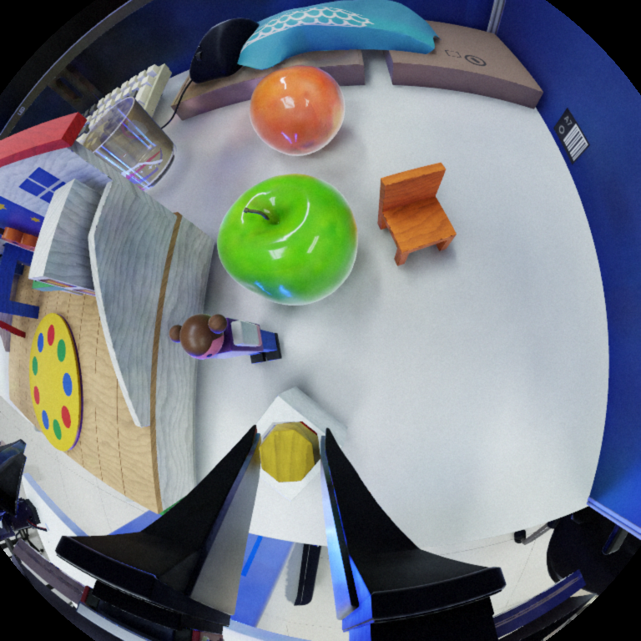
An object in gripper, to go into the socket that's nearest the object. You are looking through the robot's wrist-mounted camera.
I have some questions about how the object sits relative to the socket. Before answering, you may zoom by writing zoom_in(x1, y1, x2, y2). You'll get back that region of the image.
zoom_in(230, 380, 380, 530)
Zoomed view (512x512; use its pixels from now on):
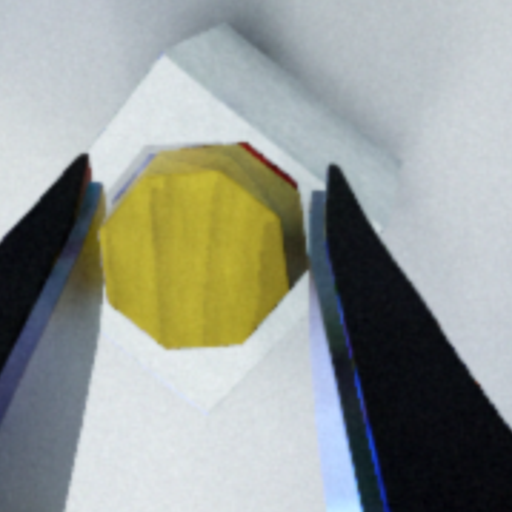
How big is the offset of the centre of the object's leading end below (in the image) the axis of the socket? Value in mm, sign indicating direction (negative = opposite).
-9.7
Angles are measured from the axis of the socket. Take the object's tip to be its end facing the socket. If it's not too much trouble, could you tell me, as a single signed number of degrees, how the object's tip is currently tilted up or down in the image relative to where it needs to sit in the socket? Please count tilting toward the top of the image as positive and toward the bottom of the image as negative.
-12°
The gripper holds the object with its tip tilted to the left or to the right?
The tip is tilted to the left.
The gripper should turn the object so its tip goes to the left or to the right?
So the tip goes to the right.
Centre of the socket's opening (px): [194, 230]
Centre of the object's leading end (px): [223, 219]
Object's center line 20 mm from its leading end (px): [209, 239]
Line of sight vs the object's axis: 8 degrees
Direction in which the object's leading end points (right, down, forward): [-0.01, 0.33, 0.94]
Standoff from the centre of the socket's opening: 20.6 mm
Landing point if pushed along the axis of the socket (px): [255, 179]
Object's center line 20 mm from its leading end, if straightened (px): [181, 270]
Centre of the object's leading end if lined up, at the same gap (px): [154, 274]
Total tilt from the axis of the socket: 15 degrees
